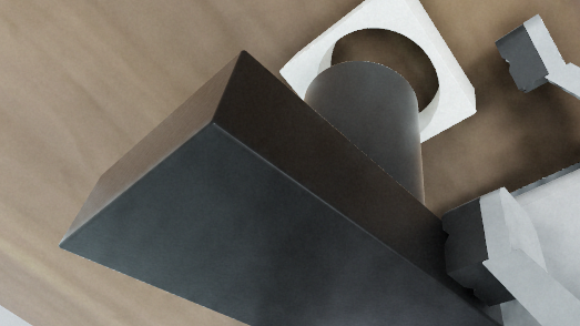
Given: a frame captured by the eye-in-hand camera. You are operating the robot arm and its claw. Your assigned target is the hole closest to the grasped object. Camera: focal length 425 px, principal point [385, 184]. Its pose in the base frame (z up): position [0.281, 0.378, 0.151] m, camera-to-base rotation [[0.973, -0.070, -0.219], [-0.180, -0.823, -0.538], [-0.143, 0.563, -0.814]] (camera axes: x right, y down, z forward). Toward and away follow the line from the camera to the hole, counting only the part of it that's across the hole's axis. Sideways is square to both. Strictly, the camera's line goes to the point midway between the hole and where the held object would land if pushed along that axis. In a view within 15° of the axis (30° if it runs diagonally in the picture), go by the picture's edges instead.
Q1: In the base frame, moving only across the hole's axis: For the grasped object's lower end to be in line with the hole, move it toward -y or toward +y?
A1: +y
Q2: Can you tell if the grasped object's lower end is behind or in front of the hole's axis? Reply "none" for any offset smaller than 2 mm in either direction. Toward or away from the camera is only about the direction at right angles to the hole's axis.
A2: behind
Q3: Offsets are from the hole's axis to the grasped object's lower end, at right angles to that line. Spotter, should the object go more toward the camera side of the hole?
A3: Yes
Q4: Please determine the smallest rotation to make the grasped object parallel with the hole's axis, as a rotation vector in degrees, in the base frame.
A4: [-15, -5, 0]
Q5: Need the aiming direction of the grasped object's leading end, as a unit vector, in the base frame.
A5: [-0.09, 0.26, -0.96]
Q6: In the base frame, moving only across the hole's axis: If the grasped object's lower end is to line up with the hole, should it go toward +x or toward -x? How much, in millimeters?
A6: +x, 4.0 mm
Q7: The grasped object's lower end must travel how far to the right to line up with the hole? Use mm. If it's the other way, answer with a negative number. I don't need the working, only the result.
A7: +2.4
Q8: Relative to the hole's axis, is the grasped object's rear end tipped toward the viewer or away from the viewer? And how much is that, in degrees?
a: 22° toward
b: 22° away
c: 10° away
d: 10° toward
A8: c
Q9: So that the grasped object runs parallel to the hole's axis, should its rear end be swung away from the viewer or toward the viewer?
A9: toward
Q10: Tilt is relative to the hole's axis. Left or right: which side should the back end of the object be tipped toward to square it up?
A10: Left
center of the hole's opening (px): [377, 92]
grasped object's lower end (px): [361, 109]
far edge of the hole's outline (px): [355, 140]
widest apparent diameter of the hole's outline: 125 px
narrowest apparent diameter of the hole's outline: 115 px
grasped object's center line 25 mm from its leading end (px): [357, 166]
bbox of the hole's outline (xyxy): [316, 28, 439, 146]
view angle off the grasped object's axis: 39°
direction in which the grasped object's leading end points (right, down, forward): [0.01, -0.75, 0.66]
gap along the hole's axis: 9.3 mm
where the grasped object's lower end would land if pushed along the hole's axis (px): [366, 98]
